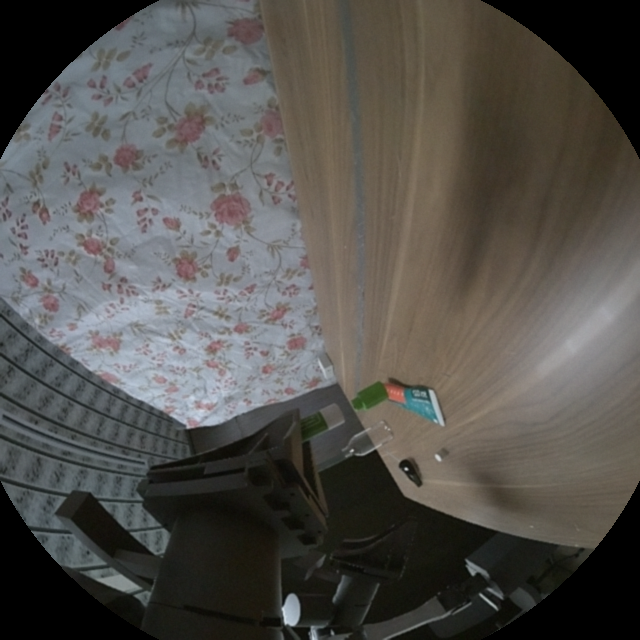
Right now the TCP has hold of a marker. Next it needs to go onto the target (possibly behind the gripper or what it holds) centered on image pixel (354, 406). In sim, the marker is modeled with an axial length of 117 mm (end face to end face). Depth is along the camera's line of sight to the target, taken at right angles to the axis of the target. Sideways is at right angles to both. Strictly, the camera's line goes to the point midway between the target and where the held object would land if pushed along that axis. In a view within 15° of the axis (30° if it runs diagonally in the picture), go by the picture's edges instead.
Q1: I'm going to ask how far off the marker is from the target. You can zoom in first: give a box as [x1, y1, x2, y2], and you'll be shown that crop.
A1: [280, 370, 380, 470]
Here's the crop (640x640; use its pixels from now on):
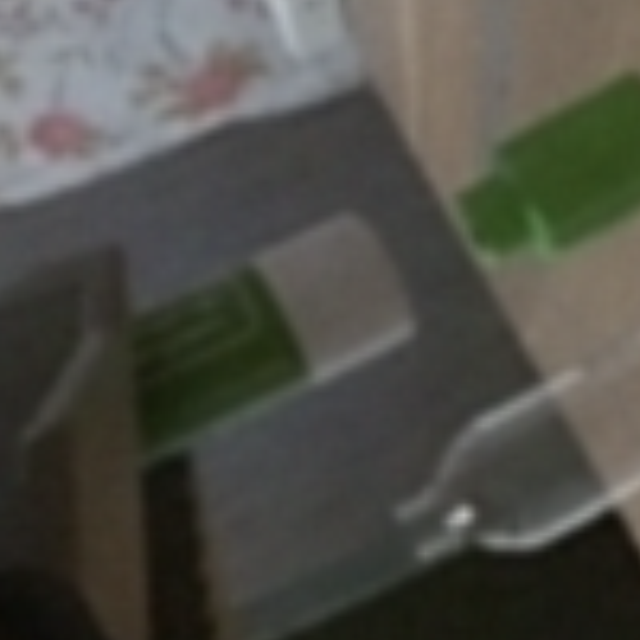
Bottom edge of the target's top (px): (494, 268)
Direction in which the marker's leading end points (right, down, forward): [0.89, -0.36, 0.27]
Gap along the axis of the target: 12.4 mm
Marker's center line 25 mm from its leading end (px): (197, 362)
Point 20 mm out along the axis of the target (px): (329, 306)
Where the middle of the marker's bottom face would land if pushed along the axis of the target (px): (471, 226)
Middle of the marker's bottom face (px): (382, 272)
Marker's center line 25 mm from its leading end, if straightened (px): (198, 363)
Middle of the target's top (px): (473, 231)
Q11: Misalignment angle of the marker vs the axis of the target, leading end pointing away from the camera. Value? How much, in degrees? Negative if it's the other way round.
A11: 6
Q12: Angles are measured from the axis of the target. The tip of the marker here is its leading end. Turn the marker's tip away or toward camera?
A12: toward
